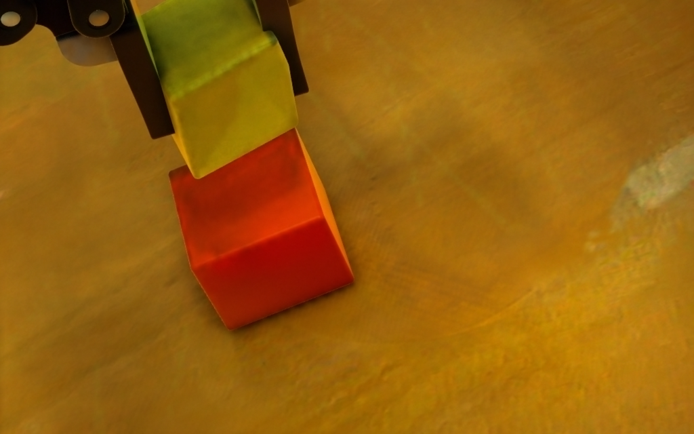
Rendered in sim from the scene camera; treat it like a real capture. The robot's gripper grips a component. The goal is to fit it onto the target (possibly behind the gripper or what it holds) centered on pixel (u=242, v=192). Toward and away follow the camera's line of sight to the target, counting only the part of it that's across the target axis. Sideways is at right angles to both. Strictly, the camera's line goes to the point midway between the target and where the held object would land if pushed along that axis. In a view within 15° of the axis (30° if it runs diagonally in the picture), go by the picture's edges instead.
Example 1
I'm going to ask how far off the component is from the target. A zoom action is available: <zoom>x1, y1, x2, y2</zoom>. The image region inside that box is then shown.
<zoom>0, 0, 430, 430</zoom>
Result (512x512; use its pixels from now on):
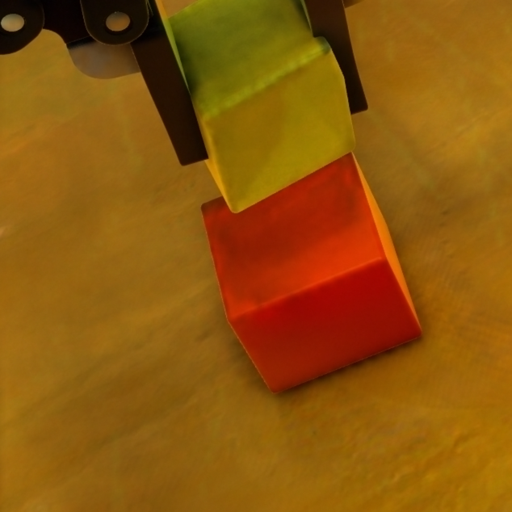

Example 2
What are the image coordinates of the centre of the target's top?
(289, 229)

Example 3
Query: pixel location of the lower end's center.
(269, 136)

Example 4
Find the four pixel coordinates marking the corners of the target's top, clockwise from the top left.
(195, 203), (348, 142), (389, 257), (226, 322)

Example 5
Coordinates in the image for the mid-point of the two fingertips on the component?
(264, 110)

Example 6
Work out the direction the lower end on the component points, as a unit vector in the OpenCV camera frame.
[0.27, 0.63, 0.73]

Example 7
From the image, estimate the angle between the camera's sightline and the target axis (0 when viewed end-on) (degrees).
44.3°

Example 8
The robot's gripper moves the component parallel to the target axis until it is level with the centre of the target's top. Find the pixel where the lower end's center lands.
(302, 205)

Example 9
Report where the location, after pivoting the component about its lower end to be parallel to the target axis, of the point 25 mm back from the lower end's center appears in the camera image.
(229, 54)

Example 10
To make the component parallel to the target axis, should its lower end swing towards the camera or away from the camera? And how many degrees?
Away, 1.0°

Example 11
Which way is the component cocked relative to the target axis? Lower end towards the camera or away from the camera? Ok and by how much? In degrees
Towards, 1.0°

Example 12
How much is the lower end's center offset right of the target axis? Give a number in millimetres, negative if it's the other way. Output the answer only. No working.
5

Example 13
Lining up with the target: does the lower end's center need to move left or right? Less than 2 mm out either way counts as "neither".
Left

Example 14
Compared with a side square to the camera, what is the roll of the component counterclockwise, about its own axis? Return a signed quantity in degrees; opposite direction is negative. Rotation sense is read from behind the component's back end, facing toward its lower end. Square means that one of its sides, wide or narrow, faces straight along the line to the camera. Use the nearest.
3.1

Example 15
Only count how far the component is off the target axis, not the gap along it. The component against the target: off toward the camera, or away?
away

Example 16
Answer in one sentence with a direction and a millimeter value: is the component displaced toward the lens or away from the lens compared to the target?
It is displaced 5 mm away from the lens.

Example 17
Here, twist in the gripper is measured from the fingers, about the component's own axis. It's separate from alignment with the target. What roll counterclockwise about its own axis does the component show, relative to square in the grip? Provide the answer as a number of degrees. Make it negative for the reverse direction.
9.0

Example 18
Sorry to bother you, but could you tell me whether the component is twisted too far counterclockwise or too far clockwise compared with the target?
Counterclockwise

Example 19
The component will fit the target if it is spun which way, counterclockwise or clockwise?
clockwise
